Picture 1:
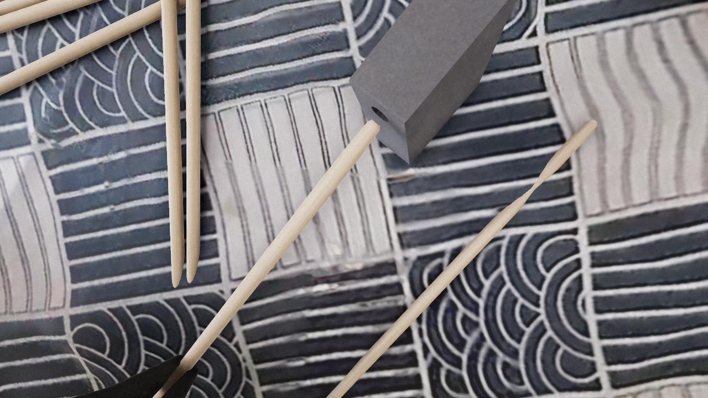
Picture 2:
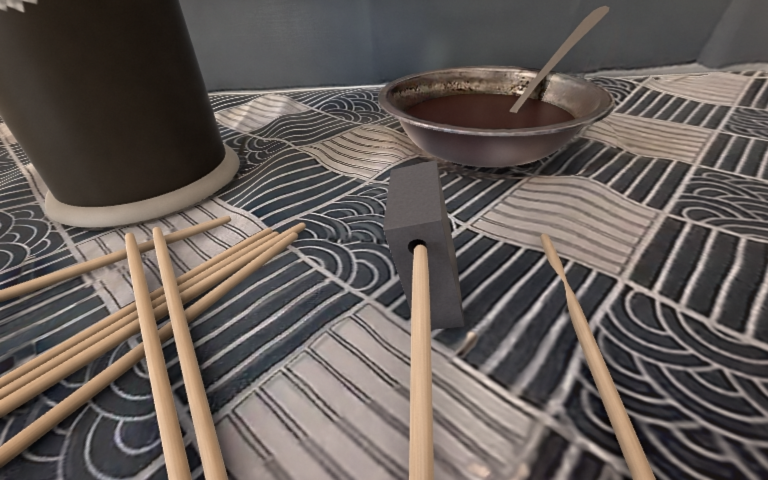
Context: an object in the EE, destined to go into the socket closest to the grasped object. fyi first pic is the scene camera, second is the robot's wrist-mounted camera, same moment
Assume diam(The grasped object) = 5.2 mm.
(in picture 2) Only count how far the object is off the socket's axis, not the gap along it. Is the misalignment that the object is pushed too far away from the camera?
No

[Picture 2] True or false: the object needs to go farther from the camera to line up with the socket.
True

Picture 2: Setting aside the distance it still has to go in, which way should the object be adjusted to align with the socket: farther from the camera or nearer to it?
Farther

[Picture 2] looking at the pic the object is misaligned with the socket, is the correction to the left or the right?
to the left

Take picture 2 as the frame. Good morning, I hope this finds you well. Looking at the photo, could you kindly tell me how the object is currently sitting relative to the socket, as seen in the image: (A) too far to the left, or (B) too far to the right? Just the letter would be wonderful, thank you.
B

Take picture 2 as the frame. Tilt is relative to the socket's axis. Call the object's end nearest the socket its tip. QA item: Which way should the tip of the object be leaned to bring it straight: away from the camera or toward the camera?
The tip should be leaned 12° away from the camera.
